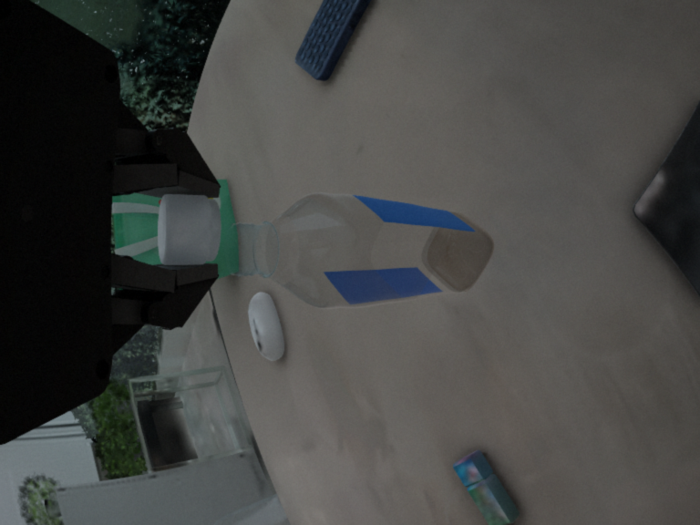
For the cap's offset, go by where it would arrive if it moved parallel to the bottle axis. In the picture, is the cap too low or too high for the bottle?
It's too high in the picture.

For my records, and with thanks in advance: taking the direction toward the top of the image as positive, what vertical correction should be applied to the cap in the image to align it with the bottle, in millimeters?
-9.2 mm
